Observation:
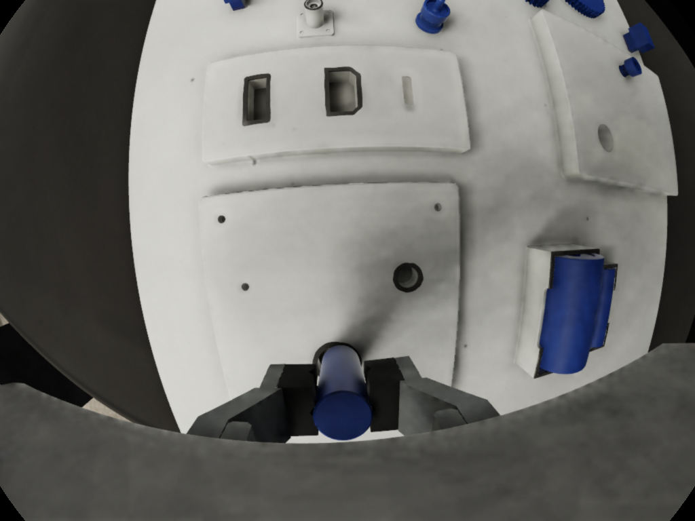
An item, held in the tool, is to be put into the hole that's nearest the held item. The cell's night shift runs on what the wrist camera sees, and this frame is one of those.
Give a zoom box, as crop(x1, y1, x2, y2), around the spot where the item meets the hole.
crop(250, 270, 460, 480)
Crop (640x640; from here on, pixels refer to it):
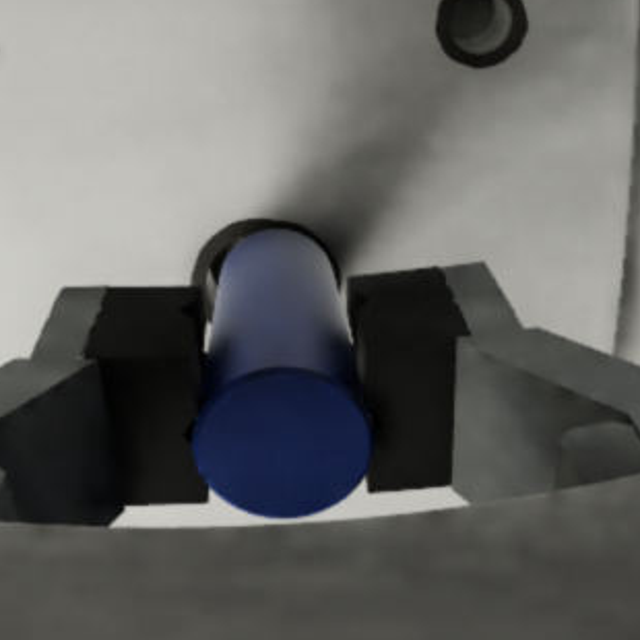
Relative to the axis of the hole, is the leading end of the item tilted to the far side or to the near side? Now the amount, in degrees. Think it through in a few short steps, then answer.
If it were straight, the item would be seen about 29° from end-on
It's seen about 18° from end-on
Its back end leans 29 - 18 = 11° to the near side, so its leading end points to the far side
So: far side, 11°
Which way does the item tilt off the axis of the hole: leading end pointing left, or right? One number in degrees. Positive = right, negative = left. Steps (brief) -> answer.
Leading end at [276, 282]
30 mm back along its center line: [280, 364]
If it were straight, that would be at [281, 407]
The difference has a component of 0.4 px left
At about 9.02 px/mm, that's 0.4 / 9.02 = 0.0 mm
Its back end leans asin(0.0 / 30) = 0° that way
So: 0
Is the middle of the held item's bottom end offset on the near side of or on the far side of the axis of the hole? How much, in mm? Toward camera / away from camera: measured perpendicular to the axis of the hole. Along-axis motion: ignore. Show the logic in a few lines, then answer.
Leading end at [276, 282], hole at [266, 285]
Gap along the axis ≈ 3.0 mm
Pushed straight in, it lands at [276, 272]
Its miss has a component of 13.4 px to the near side
Scale that way ≈ 5.86 px/mm
Offset = 13.4 / 5.86 = 2.3 mm
So: near side, 2.3 mm
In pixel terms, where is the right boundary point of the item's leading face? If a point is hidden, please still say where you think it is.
[333, 280]
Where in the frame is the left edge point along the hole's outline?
[205, 286]
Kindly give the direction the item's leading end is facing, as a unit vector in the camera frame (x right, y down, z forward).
[-0.04, 0.04, 1.00]
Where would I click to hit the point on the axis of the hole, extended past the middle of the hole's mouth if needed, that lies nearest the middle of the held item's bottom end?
[266, 295]
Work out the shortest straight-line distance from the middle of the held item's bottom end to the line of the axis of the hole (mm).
2.7 mm
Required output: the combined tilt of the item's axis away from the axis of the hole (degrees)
11°
